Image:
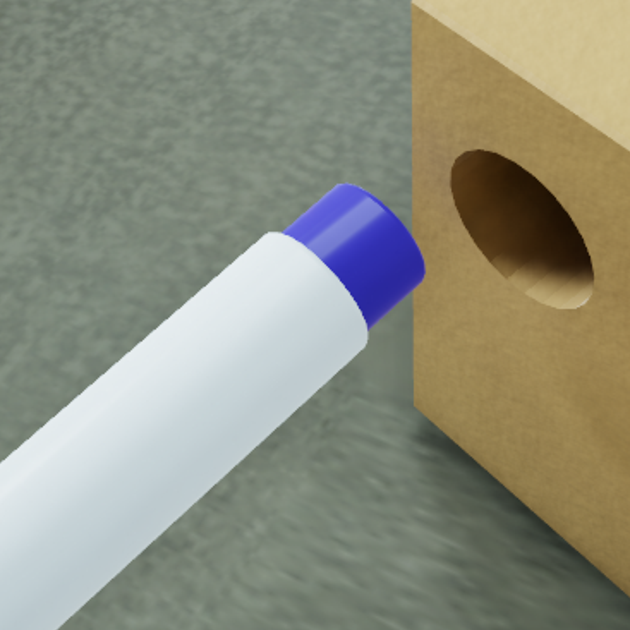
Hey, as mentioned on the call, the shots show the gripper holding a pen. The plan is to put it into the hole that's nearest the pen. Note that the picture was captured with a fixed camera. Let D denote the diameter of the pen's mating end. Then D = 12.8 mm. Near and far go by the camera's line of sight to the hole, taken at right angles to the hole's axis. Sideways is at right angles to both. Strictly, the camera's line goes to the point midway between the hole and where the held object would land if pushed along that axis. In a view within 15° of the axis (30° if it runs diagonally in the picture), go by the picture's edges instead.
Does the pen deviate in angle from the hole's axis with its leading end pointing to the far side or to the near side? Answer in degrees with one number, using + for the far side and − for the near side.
-5
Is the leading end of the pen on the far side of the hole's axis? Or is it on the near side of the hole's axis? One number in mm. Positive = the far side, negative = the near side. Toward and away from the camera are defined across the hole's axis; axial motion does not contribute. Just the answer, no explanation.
5.2
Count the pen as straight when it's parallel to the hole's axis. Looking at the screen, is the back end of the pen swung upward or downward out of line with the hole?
downward
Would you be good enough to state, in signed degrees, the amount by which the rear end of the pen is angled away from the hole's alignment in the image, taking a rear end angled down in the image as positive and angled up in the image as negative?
+4°
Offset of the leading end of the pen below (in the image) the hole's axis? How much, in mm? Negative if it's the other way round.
-7.1
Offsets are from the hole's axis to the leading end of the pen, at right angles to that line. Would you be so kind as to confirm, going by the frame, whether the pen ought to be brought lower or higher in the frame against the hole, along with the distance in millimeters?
Lower, 7.1 mm
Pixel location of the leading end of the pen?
(381,230)
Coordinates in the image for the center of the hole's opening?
(519,230)
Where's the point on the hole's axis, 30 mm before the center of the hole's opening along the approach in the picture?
(255,438)
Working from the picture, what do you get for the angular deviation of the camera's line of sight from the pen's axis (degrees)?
70 deg
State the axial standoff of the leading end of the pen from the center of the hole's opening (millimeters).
7.8 mm
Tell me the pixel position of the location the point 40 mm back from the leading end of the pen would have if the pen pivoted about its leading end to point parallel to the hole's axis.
(13,509)
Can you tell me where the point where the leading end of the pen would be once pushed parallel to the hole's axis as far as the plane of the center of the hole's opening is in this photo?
(445,182)
